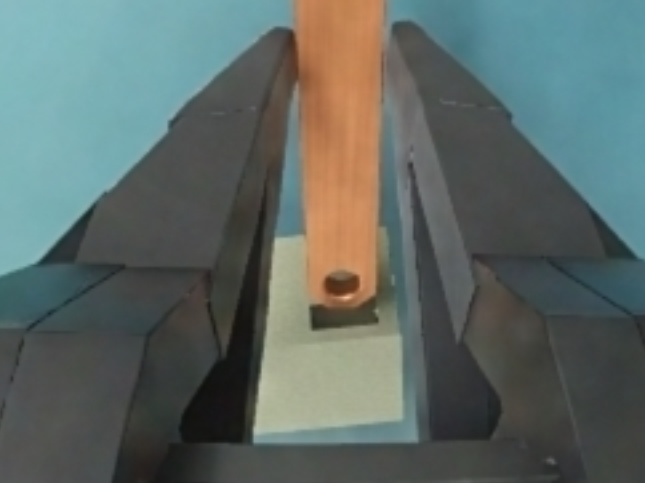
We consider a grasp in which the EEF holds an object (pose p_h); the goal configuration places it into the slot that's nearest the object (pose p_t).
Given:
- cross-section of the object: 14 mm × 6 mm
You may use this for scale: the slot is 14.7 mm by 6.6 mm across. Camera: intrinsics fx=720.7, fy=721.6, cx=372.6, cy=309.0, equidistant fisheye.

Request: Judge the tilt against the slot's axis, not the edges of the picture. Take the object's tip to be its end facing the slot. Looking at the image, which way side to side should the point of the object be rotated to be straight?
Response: Right
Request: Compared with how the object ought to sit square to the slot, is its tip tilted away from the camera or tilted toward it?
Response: Toward it
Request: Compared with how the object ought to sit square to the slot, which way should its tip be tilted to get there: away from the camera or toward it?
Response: Away from the camera
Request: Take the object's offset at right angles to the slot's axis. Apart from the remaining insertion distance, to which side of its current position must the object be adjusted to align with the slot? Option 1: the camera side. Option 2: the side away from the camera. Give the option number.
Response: 1
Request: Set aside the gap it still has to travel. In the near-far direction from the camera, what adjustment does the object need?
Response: Move it nearer the camera.
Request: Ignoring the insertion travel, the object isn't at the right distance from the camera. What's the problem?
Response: It's too far from the camera.
